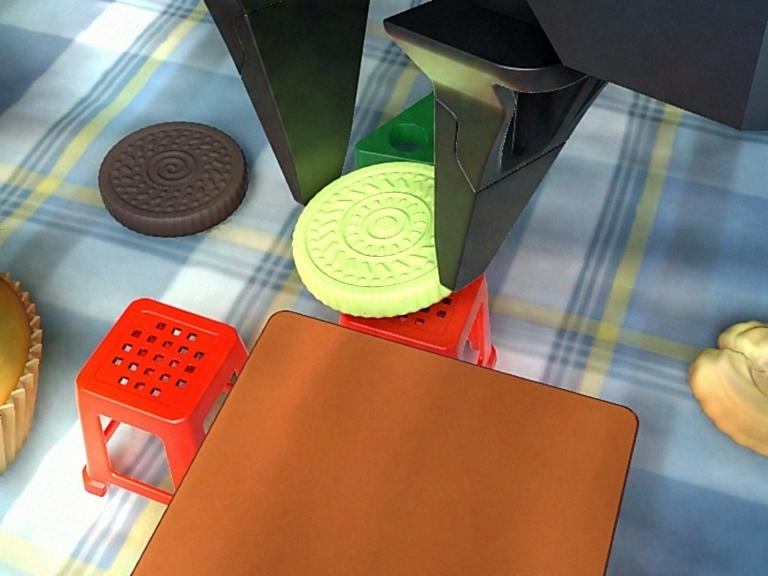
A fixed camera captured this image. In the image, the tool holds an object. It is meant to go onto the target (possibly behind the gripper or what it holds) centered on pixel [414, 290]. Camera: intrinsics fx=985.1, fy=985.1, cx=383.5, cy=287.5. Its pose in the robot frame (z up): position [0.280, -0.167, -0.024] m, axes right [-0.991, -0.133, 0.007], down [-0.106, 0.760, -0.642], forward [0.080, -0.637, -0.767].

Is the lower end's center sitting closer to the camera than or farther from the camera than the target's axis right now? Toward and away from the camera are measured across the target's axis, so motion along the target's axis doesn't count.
Farther
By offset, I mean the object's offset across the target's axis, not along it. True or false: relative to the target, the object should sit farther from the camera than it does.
False
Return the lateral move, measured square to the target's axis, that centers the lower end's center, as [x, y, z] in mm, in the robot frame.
[-6.5, 6.1, 0.0]
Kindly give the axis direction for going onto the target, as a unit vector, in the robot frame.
[0.00, 0.00, -1.00]
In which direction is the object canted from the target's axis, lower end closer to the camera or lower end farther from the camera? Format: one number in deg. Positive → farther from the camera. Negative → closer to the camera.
-2.5
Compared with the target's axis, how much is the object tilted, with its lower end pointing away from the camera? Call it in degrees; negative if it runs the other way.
-2.5
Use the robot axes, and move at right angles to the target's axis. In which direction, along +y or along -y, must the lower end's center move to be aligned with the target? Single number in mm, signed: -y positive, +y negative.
-6
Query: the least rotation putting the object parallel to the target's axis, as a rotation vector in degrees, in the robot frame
[-1, -10, 0]
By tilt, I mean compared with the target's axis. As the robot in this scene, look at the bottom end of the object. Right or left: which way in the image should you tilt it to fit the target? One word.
left
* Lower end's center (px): x=390, y=246
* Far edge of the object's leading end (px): x=394, y=183
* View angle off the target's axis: 39.8°
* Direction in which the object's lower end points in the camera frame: [0.16, 0.67, 0.72]
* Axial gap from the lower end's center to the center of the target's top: 7 mm
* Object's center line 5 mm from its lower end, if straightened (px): x=390, y=232
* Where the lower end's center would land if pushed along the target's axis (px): x=390, y=267
